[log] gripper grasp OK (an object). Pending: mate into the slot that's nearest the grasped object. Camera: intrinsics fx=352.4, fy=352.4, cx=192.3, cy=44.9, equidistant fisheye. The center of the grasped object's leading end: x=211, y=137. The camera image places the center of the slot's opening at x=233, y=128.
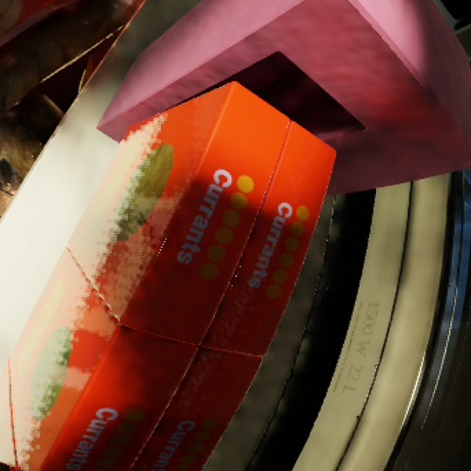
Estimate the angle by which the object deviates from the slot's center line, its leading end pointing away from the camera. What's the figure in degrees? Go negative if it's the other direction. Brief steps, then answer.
If it were straight, the object would be seen about 65° from end-on
It's seen about 71° from end-on
Its tail end leans 71 - 65 = 6° further from the camera, so its leading end points nearer to the camera
Answer: -6
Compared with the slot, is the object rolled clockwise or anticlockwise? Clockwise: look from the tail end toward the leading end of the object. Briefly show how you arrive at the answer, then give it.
Across its leading end, its midline runs from x=165, y=108 to x=252, y=161
Matched to the slot, that would run from x=167, y=108 to x=251, y=161
So it's rolled about 3° anticlockwise
Answer: anticlockwise
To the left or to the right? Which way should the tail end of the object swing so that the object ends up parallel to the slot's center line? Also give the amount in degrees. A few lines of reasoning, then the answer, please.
Leading end at x=211, y=137
50 mm back along its center line: x=144, y=283
If it were straight, that would be at x=150, y=287
The difference has a component of 7.5 px to the left
At about 3.62 px/mm, that's 7.5 / 3.62 = 2.1 mm
Its tail end leans asin(2.1 / 50) = 2° that way, so its leading end points to the right
Answer: right, 2°
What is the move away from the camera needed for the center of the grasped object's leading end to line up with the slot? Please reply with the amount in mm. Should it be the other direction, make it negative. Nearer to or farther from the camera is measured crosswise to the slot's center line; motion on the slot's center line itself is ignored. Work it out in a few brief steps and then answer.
Leading end at x=211, y=137, slot at x=233, y=128
Gap along the axis ≈ 5.2 mm
Pushed straight in, it lands at x=217, y=123
Its miss has a component of 1.3 px further from the camera
Scale that way ≈ 1.42 px/mm
Offset = 1.3 / 1.42 = 0.9 mm
Answer: -0.9
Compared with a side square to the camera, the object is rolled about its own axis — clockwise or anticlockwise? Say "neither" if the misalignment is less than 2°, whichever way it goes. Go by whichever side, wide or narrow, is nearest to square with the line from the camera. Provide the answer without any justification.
clockwise
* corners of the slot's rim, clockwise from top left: x=138, y=122, x=278, y=50, x=367, y=128, x=209, y=167
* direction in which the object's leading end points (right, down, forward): [0.39, -0.76, 0.51]
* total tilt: 7°
